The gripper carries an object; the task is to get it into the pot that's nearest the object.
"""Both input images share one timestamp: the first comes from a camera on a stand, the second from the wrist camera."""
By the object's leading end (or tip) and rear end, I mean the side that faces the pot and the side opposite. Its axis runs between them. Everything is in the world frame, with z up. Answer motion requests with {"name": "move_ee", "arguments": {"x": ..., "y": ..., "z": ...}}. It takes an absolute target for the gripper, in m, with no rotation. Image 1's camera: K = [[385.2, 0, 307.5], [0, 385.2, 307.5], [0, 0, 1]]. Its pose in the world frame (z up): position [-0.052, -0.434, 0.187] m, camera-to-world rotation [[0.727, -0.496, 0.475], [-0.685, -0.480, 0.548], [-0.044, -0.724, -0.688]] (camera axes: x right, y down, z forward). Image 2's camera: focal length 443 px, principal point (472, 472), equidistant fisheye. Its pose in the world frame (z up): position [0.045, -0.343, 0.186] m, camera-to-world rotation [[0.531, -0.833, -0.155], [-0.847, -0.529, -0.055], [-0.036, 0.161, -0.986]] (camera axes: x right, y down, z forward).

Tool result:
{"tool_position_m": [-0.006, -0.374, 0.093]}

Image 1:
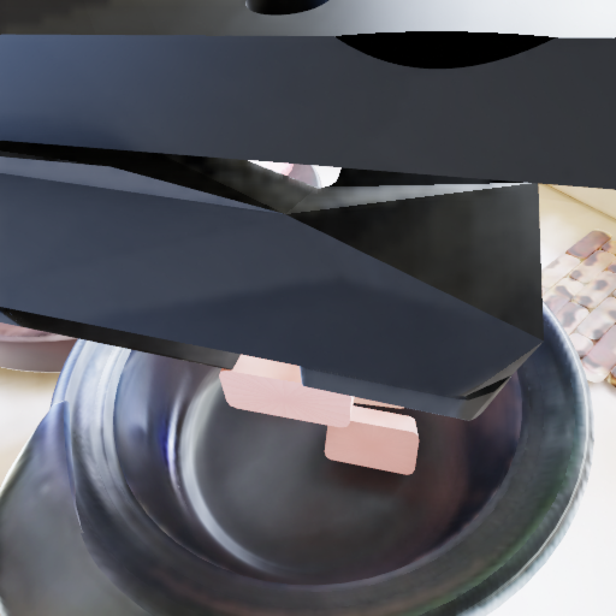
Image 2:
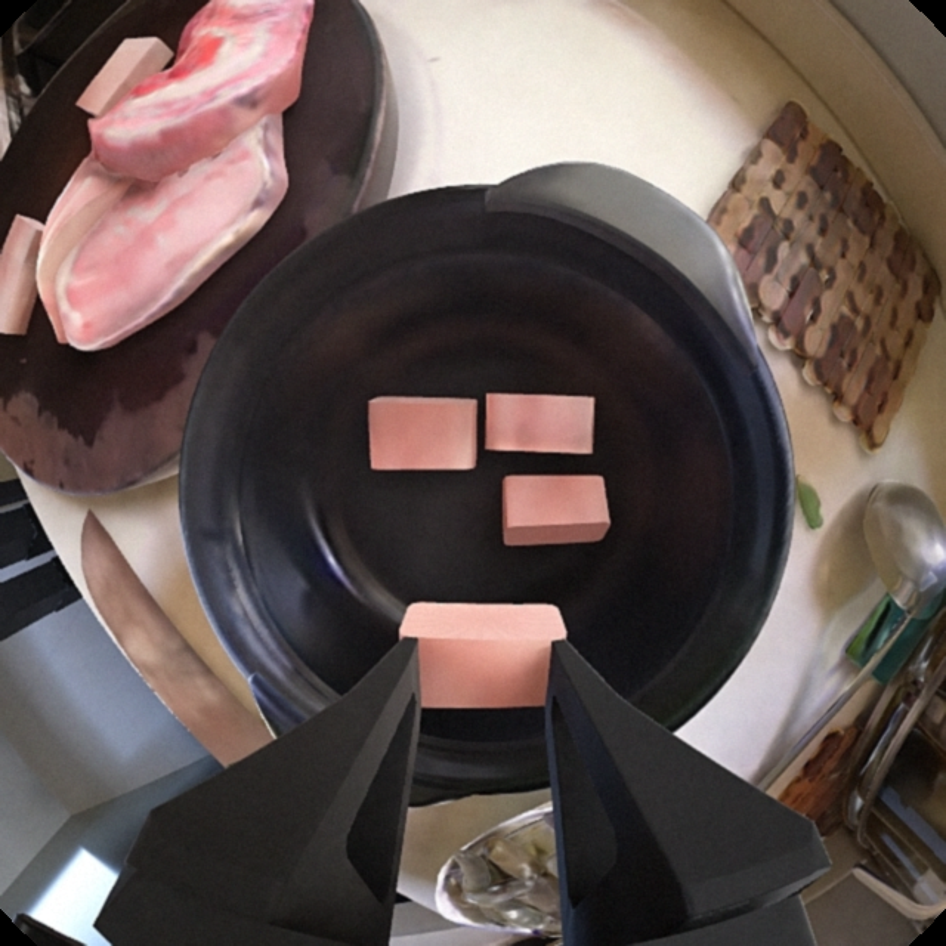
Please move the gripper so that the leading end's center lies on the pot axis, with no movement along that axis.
{"name": "move_ee", "arguments": {"x": 0.016, "y": -0.357, "z": 0.093}}
